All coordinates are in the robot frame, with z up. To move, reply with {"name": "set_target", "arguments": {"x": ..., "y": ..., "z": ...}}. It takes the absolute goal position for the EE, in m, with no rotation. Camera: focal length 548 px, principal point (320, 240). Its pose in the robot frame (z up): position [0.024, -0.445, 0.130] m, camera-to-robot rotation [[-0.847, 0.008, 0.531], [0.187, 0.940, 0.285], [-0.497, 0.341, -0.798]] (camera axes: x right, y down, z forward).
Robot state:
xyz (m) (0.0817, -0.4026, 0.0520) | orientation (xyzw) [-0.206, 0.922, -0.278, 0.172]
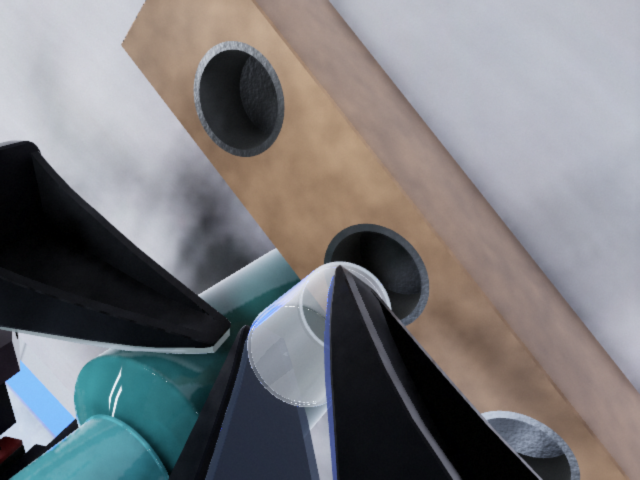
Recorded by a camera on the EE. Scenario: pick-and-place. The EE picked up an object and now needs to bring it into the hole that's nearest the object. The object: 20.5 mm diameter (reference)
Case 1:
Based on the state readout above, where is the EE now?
(0.0817, -0.4026, 0.0520)
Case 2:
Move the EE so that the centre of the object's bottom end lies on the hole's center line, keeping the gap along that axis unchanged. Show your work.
Now at (0.0817, -0.4026, 0.0520)
Move by (-0.0038, -0.0035, 0.0000)
x: 0.0817 - 0.0038 = 0.0779
y: -0.4026 - 0.0035 = -0.4061
z: 0.0520 + 0.0000 = 0.0520
So: {"name": "set_target", "arguments": {"x": 0.0779, "y": -0.4061, "z": 0.0520}}
